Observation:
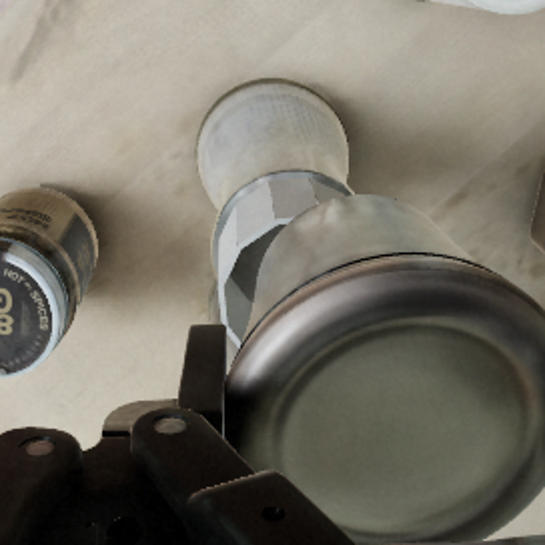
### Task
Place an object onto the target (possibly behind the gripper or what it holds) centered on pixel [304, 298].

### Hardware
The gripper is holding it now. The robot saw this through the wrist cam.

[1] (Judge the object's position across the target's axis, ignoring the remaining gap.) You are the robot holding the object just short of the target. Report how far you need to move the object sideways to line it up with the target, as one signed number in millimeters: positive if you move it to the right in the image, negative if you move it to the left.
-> -13 mm
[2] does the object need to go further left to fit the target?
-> yes
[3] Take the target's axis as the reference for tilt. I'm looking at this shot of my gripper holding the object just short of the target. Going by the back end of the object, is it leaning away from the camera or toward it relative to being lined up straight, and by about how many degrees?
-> Away from the camera, 3°
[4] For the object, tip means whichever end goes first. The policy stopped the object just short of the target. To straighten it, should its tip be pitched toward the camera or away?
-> Its tip should be pitched away from the camera.
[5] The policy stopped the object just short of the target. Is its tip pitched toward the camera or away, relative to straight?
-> Its tip is pitched toward the camera.
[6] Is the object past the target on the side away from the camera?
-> No
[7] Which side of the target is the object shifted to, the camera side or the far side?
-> The camera side, 1 mm.
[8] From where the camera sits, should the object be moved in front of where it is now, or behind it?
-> behind
